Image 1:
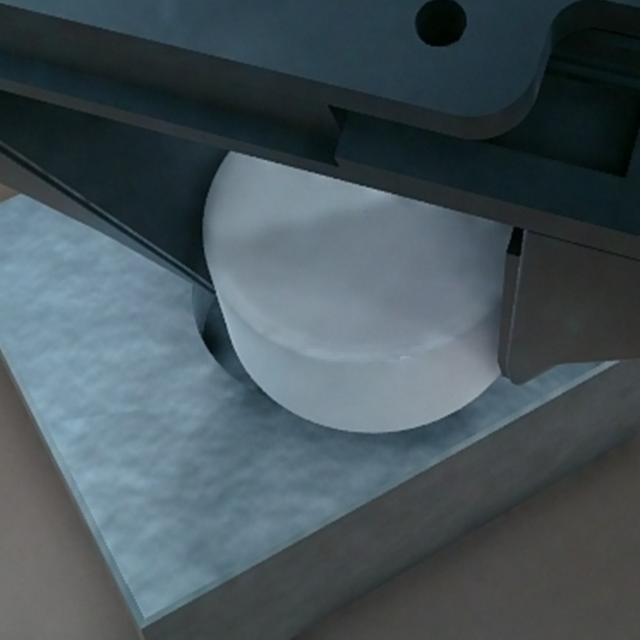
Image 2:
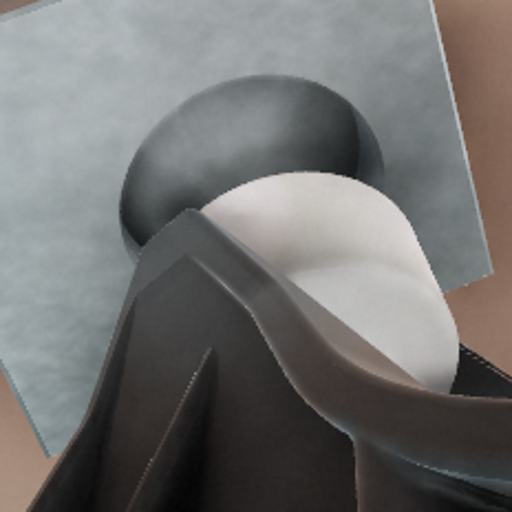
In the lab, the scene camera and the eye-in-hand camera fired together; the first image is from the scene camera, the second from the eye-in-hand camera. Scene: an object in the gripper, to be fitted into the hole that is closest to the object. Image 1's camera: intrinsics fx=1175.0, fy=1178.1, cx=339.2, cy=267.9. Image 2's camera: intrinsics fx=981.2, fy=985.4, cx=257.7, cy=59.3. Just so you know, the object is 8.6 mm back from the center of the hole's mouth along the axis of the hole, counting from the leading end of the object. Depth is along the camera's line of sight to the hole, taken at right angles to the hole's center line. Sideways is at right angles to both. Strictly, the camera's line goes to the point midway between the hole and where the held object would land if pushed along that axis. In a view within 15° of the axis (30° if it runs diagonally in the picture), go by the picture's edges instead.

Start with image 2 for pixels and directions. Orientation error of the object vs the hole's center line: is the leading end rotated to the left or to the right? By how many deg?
Right, 7°

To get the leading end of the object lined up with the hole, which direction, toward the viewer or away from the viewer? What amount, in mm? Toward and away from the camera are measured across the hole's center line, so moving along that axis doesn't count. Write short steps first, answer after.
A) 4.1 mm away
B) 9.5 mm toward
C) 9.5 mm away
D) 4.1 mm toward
Image 2: leading end at (289, 282), hole at (256, 202)
Image 1: leading end at (375, 292), hole at (339, 284)
Let g be the gap along the axis, d the offset away from image 2's camera, and s the offset to the right in image 2
s ≈ -0.9 mm
In image 2 it looks 12.6 mm out along the axis: 0.53 g + 0.85 d = 12.6
In image 1 it looks -1.3 mm out along the axis: 0.61 g - 0.65 d + 0.45 s = -1.3
Solving: g = 8.6 mm, d = 9.5 mm
=> B

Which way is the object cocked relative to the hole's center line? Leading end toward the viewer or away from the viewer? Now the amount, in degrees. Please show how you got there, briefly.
If it were straight, the object would be seen about 37° from end-on
It's seen about 42° from end-on
Its rear end leans 42 - 37 = 5° away from the viewer, so its leading end points toward the viewer
=> Toward, 5°

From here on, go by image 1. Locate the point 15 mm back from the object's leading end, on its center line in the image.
(368, 231)

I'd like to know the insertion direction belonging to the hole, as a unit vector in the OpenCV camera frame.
[0.03, 0.62, 0.79]

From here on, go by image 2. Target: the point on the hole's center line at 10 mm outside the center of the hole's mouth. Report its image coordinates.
(273, 236)

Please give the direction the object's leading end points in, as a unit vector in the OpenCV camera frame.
[-0.16, -0.46, 0.87]

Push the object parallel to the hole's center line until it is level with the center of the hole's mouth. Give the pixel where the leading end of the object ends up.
(274, 251)

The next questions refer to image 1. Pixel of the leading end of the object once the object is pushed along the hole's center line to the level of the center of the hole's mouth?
(375, 331)
